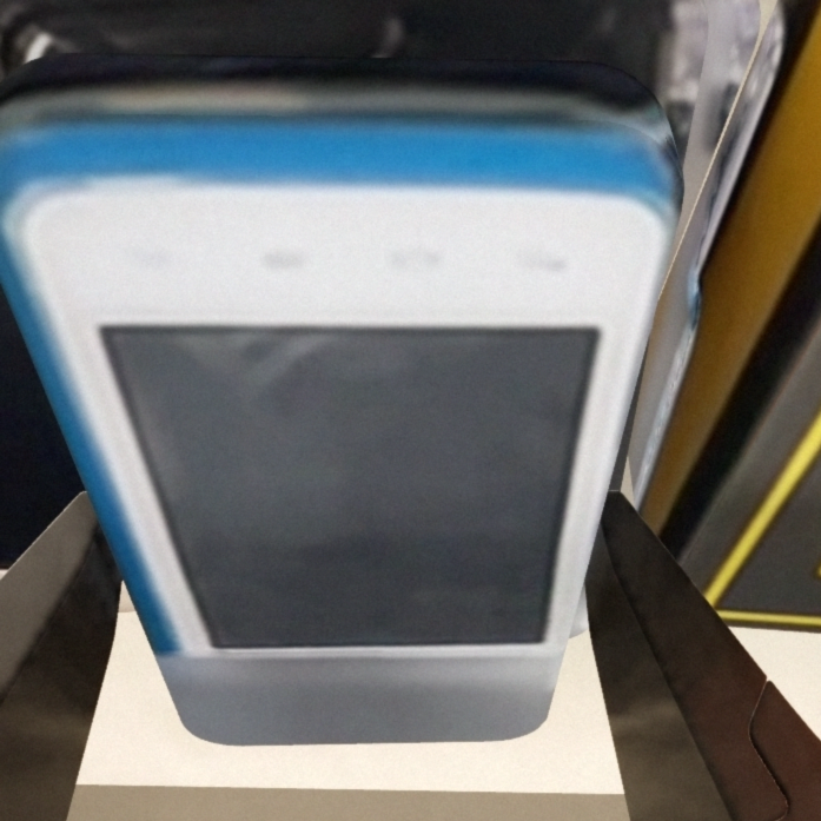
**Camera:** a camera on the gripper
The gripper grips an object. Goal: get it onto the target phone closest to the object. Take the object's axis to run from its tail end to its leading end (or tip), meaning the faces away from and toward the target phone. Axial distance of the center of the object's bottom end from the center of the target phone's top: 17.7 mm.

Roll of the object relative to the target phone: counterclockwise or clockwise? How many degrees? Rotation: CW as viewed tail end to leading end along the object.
3.1° clockwise
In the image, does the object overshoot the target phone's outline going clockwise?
Yes.
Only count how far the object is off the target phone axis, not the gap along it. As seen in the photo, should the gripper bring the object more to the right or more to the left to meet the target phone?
It should bring it more to the right.
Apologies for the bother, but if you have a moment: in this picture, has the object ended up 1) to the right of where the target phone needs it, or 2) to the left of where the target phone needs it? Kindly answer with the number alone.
2
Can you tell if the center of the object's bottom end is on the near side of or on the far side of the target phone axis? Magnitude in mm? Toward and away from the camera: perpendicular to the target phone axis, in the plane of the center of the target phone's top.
9 mm to the near side
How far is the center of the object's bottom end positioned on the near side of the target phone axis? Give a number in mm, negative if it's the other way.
9
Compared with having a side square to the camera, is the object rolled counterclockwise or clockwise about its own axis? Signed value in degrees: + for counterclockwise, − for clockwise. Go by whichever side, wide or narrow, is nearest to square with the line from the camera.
3.1
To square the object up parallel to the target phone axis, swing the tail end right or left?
Left
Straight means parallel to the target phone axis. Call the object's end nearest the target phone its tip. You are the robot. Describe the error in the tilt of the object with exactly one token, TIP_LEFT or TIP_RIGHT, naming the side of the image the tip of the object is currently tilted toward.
TIP_LEFT
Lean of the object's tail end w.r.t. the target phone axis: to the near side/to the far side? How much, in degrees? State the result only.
0.2° to the near side
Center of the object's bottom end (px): (356, 484)
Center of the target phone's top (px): (384, 427)
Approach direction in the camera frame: [0.00, -0.78, 0.62]
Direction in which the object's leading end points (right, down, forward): [-0.03, -0.78, 0.62]
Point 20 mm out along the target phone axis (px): (377, 537)
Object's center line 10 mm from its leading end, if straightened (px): (351, 547)
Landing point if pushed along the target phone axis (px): (364, 385)
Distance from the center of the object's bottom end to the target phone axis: 10 mm
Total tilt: 2.2°
